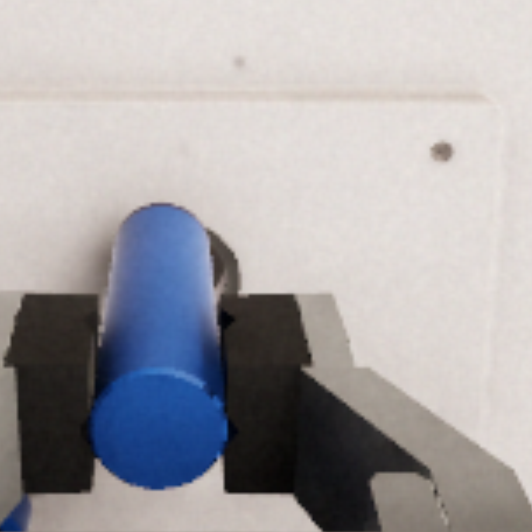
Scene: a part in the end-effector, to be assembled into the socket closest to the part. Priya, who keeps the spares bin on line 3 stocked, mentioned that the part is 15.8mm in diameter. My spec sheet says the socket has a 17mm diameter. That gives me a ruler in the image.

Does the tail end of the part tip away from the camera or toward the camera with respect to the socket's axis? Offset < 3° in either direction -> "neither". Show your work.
Leading end at [161, 245]
30 mm back along its center line: [159, 341]
If it were straight, that would be at [156, 337]
The difference has a component of 4.5 px away from the camera
At about 6.84 px/mm, that's 4.5 / 6.84 = 0.7 mm
Its tail end leans asin(0.7 / 30) = 1° that way, so its leading end points toward the camera
=> neither
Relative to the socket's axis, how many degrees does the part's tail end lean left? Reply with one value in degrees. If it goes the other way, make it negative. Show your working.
Leading end at [161, 245]
30 mm back along its center line: [159, 341]
If it were straight, that would be at [156, 337]
The difference has a component of 3.1 px right
At about 7.46 px/mm, that's 3.1 / 7.46 = 0.4 mm
Its tail end leans asin(0.4 / 30) = 1° that way, so its leading end points left
=> -1
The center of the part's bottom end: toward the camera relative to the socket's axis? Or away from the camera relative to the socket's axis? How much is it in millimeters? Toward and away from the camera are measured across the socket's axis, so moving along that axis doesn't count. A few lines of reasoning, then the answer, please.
Leading end at [161, 245], socket at [178, 279]
Gap along the axis ≈ 7.7 mm
Pushed straight in, it lands at [162, 227]
Its miss has a component of 51.2 px toward the camera
Scale that way ≈ 5.31 px/mm
Offset = 51.2 / 5.31 = 9.6 mm
=> toward, 9.6 mm
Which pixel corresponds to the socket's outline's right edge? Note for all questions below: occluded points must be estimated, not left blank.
[226, 280]
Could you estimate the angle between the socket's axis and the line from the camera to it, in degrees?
26°
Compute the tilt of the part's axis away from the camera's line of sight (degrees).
25°
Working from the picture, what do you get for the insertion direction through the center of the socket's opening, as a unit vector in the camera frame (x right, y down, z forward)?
[0.01, -0.20, 0.98]
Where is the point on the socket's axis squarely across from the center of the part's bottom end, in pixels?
[178, 299]
